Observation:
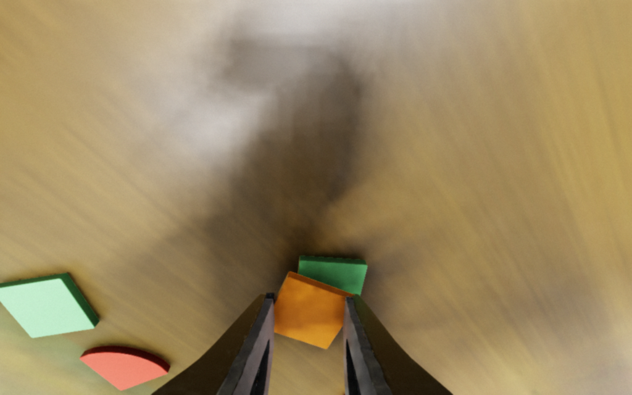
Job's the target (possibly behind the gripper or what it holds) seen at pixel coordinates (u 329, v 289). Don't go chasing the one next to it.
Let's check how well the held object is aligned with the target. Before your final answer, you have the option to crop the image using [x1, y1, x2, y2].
[230, 205, 420, 395]
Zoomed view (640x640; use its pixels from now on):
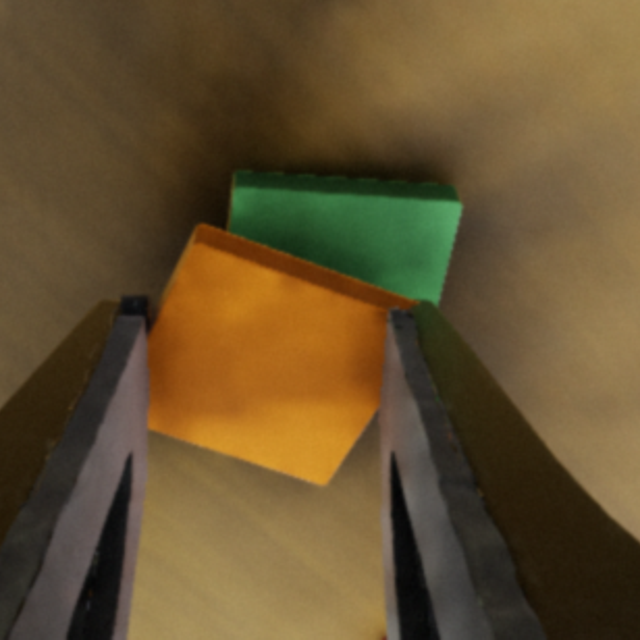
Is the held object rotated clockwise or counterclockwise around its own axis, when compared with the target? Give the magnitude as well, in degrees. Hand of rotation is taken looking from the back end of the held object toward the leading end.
17° clockwise
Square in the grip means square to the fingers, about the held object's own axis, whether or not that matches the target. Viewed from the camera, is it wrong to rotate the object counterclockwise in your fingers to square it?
No
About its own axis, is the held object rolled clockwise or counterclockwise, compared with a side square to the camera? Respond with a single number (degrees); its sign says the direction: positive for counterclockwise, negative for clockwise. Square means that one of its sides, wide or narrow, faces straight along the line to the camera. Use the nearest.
-21
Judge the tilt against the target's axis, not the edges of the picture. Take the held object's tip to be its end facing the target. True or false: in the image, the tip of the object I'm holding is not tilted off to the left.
True
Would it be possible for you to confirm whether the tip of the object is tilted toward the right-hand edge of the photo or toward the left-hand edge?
It is tilted toward the right-hand edge.
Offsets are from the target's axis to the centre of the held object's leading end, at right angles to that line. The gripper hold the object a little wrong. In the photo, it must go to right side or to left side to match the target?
Right side
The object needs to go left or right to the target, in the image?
Right
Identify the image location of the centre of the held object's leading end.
(266, 348)
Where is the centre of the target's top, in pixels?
(333, 285)
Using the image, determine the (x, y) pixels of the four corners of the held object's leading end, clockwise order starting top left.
(198, 220), (428, 304), (325, 460), (113, 390)
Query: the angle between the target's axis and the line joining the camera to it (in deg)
44
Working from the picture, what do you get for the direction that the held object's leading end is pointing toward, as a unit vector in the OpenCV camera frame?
[0.02, -0.41, 0.91]
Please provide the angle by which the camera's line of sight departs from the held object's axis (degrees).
46
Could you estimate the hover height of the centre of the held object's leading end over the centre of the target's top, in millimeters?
8
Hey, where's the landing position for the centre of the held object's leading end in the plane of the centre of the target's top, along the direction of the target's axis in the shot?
(263, 291)
